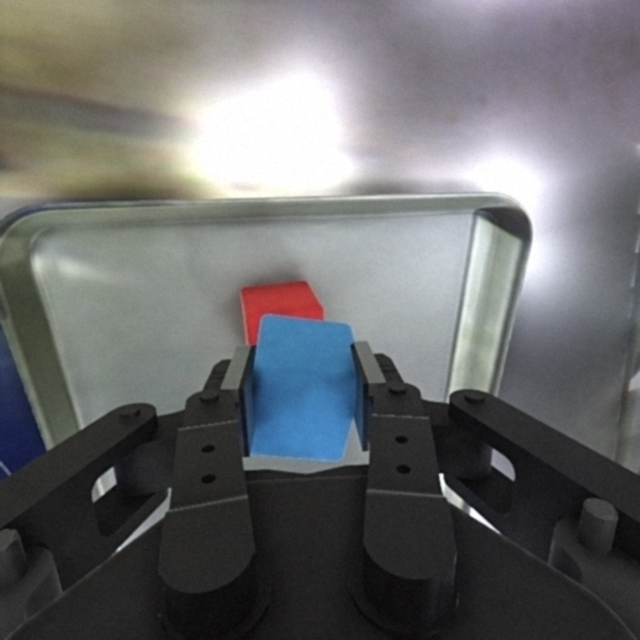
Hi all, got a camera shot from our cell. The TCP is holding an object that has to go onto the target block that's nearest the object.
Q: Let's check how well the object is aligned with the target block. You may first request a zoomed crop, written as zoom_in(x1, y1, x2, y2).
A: zoom_in(130, 200, 430, 500)
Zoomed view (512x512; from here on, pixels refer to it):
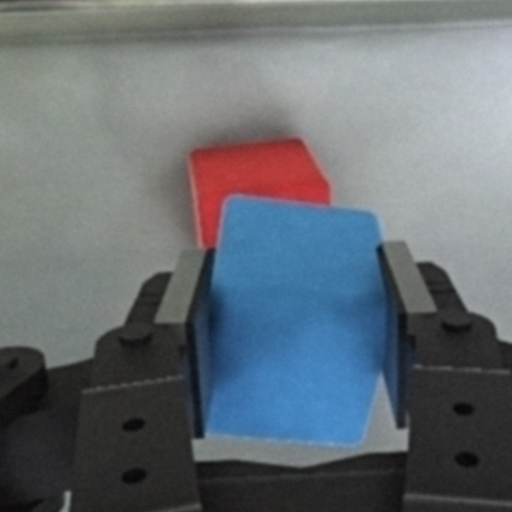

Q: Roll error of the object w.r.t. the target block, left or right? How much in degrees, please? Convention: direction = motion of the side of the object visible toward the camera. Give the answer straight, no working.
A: right, 11°

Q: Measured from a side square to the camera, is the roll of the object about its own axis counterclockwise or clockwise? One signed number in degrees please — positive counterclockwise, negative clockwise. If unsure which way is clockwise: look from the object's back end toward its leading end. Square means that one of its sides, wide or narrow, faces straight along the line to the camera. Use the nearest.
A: -10

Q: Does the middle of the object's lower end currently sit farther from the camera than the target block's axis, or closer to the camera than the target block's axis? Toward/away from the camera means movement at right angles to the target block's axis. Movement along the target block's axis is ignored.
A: closer

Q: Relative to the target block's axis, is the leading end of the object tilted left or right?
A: right

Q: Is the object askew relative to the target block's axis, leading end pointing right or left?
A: right

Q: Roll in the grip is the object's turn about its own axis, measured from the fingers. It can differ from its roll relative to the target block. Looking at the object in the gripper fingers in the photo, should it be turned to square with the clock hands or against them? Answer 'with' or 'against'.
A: against

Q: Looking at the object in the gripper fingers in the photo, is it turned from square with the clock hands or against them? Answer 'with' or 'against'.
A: with
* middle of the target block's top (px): (270, 255)
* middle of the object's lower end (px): (290, 271)
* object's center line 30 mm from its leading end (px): (293, 355)
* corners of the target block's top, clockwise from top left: (199, 200), (330, 184), (333, 305), (213, 324)
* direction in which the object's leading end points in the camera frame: [-0.05, -0.47, 0.88]
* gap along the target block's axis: 3.08 cm
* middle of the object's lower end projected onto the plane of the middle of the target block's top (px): (268, 212)
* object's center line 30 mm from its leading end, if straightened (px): (321, 349)
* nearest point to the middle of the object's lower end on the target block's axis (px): (293, 319)
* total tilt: 11°
